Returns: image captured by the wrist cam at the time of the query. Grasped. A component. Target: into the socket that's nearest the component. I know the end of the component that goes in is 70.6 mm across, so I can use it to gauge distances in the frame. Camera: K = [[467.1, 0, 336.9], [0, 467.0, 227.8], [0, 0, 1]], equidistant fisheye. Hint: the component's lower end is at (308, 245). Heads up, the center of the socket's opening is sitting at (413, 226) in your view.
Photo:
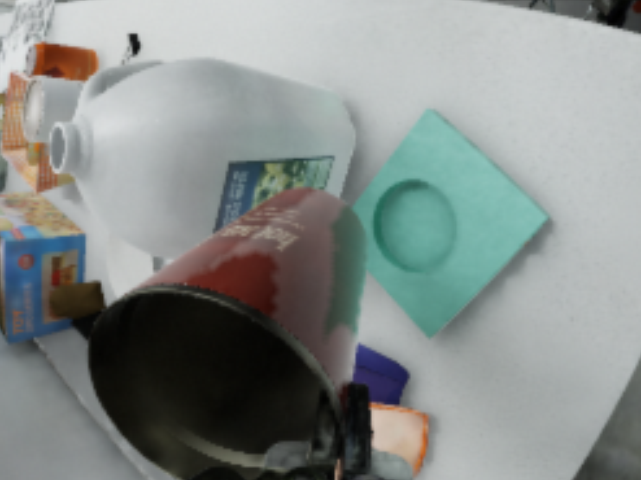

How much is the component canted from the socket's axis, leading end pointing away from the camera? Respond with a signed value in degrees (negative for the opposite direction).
20
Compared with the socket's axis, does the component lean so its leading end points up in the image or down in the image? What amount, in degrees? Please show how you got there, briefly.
Leading end at (308, 245)
50 mm back along its center line: (283, 285)
If it were straight, that would be at (244, 257)
The difference has a component of 34.1 px down in the image
At about 2.11 px/mm, that's 34.1 / 2.11 = 16.2 mm
Its back end leans asin(16.2 / 50) = 19° that way, so its leading end points up in the image
=> 19° up
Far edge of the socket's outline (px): (373, 234)
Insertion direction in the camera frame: [0.56, -0.09, 0.82]
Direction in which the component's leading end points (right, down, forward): [0.18, -0.34, 0.92]
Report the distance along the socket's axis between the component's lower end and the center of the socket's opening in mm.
Can't tell exactly from this far: about 116 to 156 mm. A closer look would help.
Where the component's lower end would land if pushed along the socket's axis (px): (413, 225)
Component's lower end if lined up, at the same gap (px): (307, 247)
